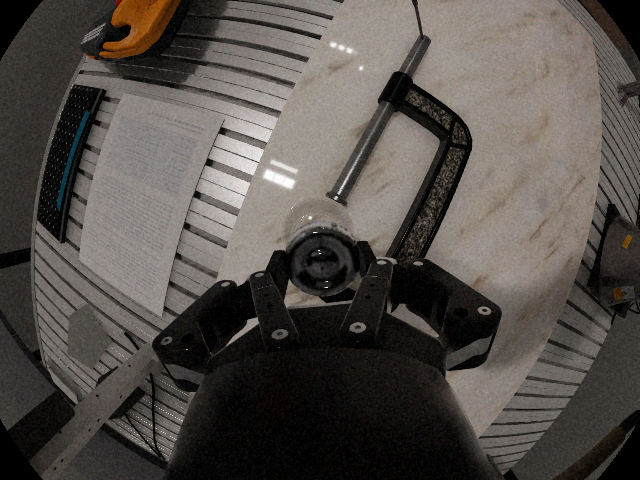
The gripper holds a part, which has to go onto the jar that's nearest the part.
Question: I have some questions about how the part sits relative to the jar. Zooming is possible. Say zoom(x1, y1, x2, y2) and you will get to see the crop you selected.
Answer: zoom(260, 180, 420, 340)
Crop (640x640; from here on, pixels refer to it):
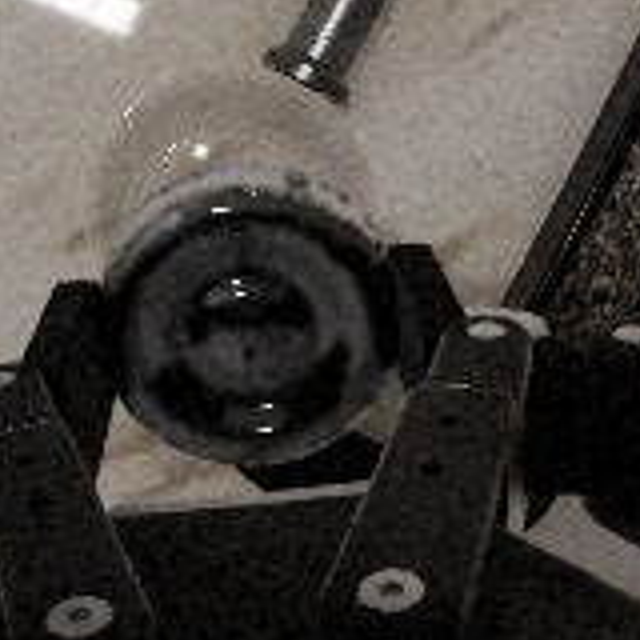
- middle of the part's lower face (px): [248, 305]
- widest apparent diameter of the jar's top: 221 px
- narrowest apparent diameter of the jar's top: 213 px
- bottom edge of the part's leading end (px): [248, 434]
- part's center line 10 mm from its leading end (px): [248, 328]
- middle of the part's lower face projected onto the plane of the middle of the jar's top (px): [246, 269]
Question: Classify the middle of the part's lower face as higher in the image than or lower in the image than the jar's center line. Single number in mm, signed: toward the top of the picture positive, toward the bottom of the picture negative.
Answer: -7
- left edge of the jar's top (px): [119, 235]
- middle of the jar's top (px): [230, 235]
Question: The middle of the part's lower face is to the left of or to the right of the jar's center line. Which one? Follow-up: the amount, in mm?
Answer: right, 3 mm
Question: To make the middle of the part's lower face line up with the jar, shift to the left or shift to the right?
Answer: left
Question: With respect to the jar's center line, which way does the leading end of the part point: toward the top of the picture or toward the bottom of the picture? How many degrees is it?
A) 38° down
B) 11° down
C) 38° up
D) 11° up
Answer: D
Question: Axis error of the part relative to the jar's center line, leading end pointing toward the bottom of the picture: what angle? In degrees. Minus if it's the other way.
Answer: -11
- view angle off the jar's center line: 7°
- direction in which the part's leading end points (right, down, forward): [0.01, -0.32, 0.95]
